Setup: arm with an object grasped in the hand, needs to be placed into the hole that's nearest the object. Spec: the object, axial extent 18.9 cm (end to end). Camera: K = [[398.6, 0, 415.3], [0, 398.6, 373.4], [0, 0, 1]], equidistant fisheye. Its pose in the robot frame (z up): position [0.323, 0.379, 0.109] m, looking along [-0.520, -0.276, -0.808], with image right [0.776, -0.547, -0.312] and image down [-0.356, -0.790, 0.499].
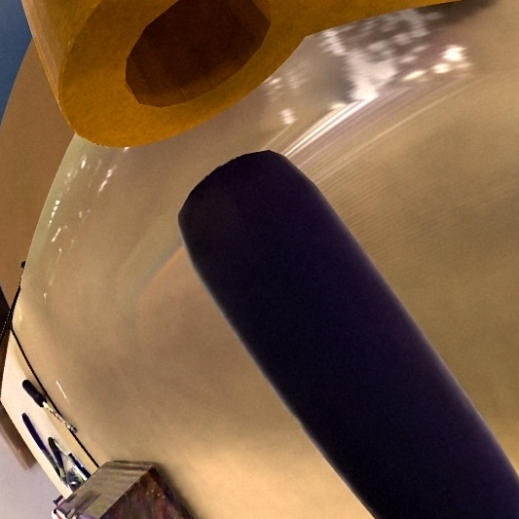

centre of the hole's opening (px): [200, 49]
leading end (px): [226, 185]
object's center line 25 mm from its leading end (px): [312, 311]
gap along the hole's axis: 19.3 mm
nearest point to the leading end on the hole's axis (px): [259, 133]
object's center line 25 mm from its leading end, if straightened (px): [313, 312]
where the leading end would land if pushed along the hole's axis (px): [174, 105]
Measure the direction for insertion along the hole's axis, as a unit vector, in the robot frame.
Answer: [0.00, 1.00, 0.00]
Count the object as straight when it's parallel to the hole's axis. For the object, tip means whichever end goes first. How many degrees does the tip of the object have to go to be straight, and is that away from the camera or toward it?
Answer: 7°, toward the camera
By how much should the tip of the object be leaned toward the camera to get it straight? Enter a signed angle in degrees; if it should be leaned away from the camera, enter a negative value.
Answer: 7°
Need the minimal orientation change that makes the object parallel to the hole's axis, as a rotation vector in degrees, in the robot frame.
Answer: [6, 0, -5]
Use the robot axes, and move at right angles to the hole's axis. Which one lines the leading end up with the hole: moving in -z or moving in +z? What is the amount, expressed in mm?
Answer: +z, 2.7 mm
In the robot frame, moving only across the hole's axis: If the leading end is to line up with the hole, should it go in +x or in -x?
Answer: +x
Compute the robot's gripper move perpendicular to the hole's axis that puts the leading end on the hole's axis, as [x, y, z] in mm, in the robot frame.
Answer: [11.9, 0.0, 2.7]
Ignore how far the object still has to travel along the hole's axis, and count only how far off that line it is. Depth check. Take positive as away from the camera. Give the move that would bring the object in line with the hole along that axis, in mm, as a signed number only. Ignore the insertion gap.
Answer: -9.2
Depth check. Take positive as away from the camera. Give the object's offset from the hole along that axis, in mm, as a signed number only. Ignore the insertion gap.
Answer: +9.2
